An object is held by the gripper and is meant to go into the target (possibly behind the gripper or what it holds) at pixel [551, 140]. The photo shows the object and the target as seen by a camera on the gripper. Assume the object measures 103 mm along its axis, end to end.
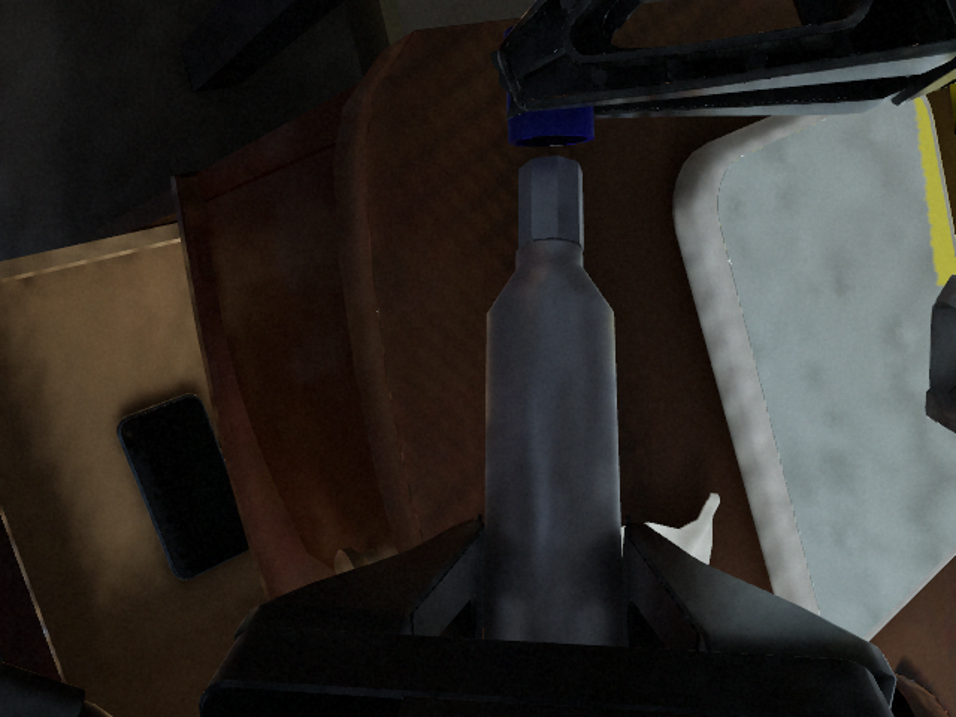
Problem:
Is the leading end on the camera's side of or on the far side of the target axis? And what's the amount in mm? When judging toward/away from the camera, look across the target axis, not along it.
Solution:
Can't tell exactly from this view: somewhere between 1 mm to the far side and 11 mm to the far side. I'd look again from closer, or from another side.
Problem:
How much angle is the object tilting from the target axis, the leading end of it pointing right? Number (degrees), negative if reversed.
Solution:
1
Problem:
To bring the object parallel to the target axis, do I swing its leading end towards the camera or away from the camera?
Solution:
towards
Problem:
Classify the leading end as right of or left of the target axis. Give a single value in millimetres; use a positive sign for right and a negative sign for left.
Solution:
0
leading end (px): [550, 171]
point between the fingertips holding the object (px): [552, 549]
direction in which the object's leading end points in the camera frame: [0.01, -0.97, 0.26]
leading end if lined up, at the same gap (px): [551, 169]
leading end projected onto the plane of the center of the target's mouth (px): [549, 143]
